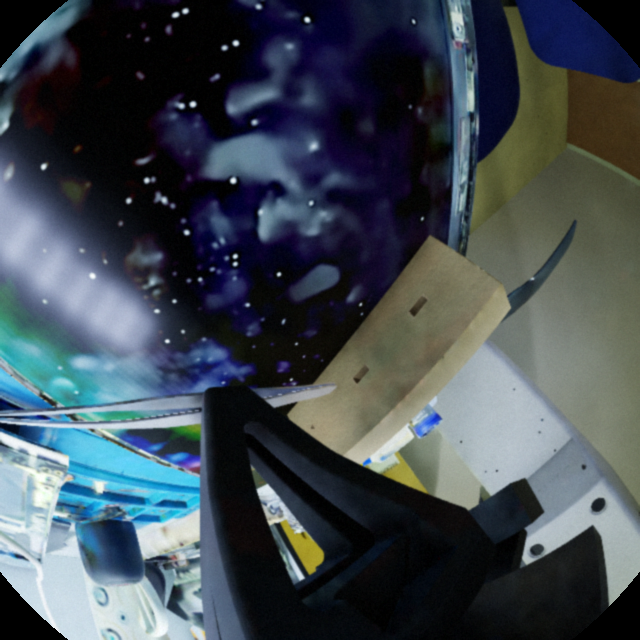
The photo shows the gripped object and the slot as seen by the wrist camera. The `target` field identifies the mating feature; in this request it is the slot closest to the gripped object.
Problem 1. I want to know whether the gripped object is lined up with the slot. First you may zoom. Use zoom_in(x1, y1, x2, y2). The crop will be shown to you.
zoom_in(270, 340, 390, 460)
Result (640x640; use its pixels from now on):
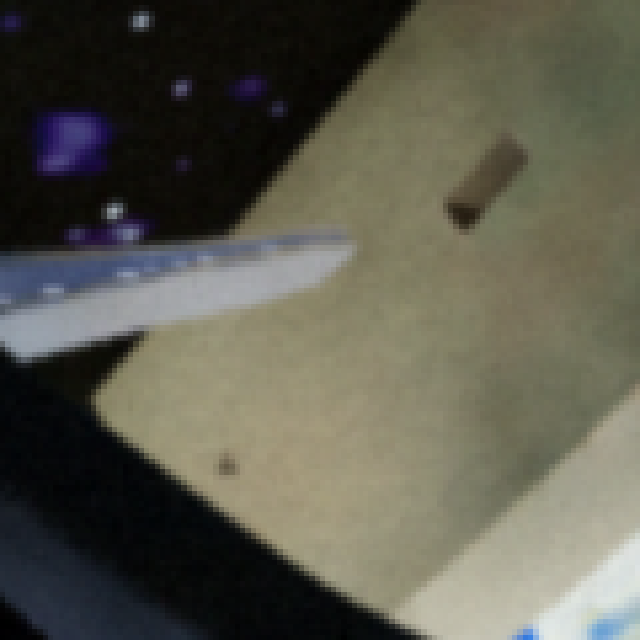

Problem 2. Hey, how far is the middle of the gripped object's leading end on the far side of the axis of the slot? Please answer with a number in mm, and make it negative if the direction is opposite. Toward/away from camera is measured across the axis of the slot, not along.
3.1

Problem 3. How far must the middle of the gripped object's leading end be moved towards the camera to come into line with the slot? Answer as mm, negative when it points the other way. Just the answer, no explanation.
3.1

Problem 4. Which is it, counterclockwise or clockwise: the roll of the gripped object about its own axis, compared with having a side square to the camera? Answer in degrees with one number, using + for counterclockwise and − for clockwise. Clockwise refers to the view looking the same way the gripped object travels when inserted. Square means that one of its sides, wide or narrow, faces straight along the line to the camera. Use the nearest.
25

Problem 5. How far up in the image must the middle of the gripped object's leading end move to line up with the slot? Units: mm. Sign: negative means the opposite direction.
7.2

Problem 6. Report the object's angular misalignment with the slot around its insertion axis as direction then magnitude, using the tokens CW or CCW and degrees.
CW 8

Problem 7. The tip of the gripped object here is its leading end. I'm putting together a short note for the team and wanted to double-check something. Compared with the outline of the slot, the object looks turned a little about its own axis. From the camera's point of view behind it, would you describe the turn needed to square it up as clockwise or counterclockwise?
Counterclockwise

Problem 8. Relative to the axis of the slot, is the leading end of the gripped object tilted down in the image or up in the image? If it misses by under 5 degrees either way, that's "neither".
Up

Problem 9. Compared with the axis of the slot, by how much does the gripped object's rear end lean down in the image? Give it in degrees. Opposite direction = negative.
9

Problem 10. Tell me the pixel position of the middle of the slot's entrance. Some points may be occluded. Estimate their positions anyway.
[485, 182]

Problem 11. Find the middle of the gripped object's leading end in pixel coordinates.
[330, 255]

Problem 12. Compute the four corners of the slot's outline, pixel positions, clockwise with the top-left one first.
[506, 129], [531, 159], [463, 235], [441, 204]

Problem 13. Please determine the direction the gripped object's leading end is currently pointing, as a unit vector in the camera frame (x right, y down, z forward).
[0.67, 0.06, 0.74]

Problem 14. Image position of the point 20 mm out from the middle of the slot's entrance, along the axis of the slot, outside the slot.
[340, 165]

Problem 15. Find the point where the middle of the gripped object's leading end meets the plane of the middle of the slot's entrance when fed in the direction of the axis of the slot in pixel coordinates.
[449, 261]
